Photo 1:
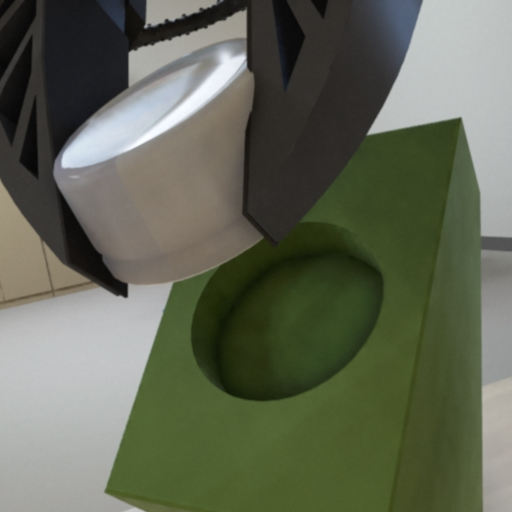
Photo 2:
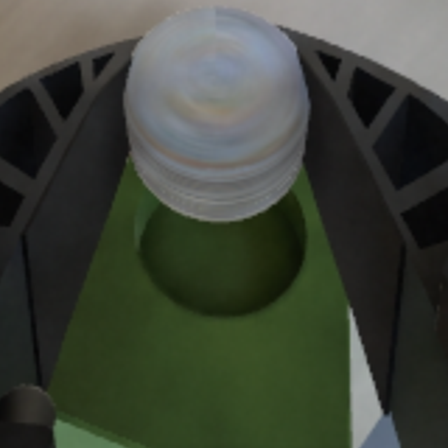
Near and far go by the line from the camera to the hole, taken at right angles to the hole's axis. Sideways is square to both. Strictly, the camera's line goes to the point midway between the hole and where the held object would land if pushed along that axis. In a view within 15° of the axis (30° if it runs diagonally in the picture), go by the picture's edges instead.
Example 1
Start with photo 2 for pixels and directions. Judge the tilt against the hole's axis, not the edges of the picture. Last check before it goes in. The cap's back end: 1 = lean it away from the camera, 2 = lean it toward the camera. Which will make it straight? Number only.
1
